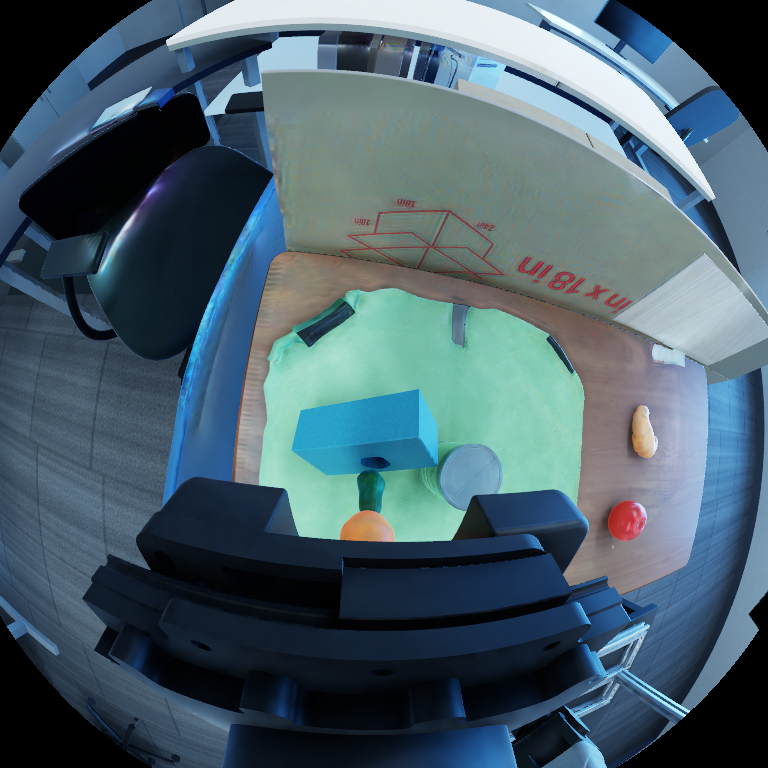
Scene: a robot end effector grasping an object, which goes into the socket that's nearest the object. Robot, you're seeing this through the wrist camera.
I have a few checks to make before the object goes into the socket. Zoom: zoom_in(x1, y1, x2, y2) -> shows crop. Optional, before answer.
zoom_in(310, 430, 450, 570)
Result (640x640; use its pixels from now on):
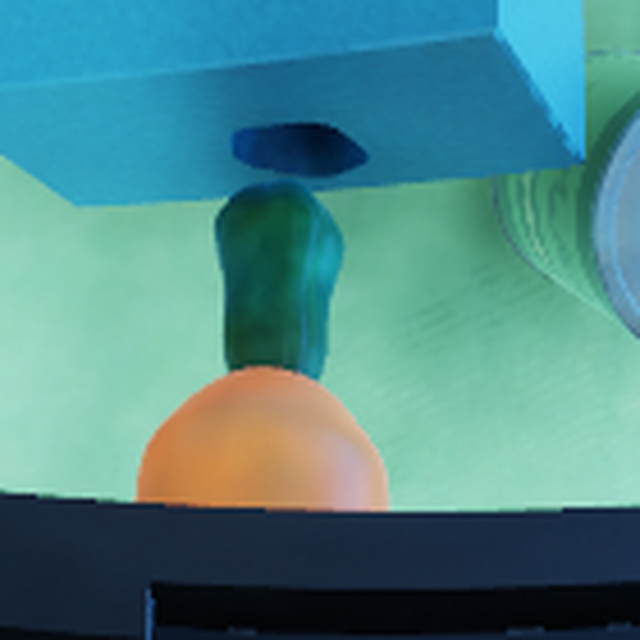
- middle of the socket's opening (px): (298, 150)
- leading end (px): (279, 198)
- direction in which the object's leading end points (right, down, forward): [0.01, -0.57, 0.82]
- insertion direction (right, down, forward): [0.06, -0.80, 0.60]
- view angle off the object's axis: 51.6 degrees
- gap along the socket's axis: 5 mm
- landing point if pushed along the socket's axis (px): (282, 166)
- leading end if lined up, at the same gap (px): (296, 183)
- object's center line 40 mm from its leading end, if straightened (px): (254, 487)
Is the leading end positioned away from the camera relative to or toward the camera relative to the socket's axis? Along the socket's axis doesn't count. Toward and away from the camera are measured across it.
away
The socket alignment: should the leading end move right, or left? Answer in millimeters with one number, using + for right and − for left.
2
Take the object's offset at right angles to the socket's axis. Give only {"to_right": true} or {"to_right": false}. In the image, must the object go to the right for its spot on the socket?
{"to_right": true}
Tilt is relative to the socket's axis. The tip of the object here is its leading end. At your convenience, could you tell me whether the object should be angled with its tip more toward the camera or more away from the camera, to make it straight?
Toward
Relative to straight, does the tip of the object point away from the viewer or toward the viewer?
away
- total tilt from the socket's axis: 18.2 degrees
